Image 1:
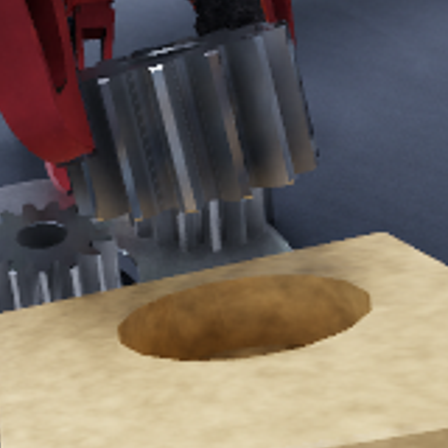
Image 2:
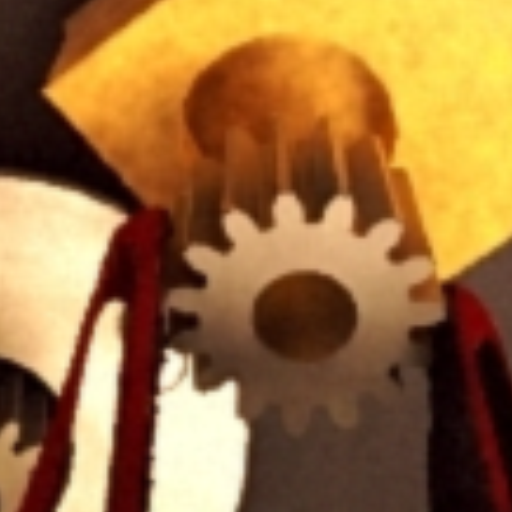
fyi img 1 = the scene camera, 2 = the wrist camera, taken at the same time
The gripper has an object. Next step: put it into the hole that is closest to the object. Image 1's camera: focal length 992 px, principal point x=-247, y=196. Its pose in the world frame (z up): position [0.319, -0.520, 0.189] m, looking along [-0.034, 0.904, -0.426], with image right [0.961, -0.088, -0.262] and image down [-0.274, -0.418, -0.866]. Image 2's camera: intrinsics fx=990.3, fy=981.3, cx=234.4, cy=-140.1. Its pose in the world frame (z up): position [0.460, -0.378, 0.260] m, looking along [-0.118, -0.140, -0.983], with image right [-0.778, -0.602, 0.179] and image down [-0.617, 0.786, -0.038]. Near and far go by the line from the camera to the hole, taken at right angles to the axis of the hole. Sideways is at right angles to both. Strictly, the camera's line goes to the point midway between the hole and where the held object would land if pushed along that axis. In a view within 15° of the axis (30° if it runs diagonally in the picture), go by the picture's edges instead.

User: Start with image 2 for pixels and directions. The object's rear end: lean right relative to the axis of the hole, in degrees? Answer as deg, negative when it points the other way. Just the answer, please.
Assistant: 0
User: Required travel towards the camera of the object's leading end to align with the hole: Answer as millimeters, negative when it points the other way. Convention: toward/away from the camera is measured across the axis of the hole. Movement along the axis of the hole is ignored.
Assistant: +2.6
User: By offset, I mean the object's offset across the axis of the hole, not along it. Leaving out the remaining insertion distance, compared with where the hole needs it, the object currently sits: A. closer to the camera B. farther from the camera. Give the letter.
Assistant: B
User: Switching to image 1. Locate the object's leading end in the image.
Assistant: x=192, y=185
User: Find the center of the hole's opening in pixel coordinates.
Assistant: x=237, y=314
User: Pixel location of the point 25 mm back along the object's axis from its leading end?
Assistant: x=160, y=55
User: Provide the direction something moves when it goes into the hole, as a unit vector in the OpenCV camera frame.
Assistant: [0.28, 0.95, 0.13]
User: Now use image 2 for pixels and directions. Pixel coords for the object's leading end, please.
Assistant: x=295, y=220
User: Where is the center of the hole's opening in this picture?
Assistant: x=287, y=135
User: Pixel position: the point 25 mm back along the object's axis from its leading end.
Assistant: x=304, y=316
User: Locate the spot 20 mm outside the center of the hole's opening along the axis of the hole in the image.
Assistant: x=292, y=188
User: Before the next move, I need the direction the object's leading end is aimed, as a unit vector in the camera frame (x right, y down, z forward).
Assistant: [0.01, -0.22, 0.98]
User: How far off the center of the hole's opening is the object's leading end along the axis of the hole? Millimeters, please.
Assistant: 26.0 mm
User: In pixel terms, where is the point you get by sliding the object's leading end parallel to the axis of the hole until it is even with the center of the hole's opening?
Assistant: x=289, y=146
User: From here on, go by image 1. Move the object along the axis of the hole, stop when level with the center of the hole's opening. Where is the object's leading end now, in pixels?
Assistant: x=223, y=315
